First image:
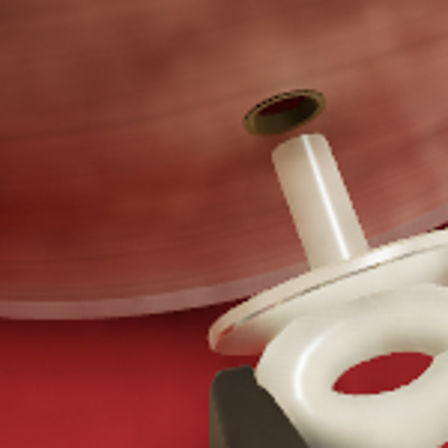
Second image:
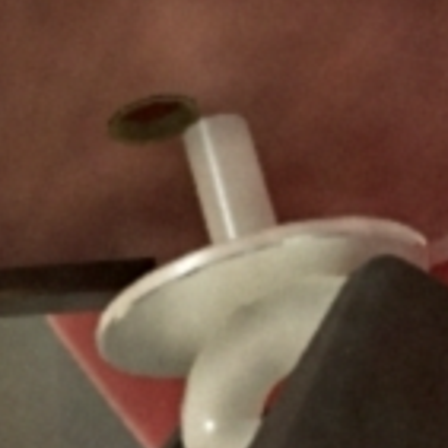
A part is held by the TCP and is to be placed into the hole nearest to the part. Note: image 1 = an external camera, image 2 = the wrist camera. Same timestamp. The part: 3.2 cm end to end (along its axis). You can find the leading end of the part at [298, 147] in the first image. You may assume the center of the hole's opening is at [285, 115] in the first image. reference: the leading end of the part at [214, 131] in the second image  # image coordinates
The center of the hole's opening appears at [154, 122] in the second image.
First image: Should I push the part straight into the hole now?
No. Move the part 5 mm to the near side. Then push it straight in.
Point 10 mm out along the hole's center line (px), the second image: [182, 230]
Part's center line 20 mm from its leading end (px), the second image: [278, 351]
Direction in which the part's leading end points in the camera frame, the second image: [-0.25, -0.88, 0.40]
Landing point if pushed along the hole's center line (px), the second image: [210, 116]
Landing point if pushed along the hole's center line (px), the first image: [293, 134]
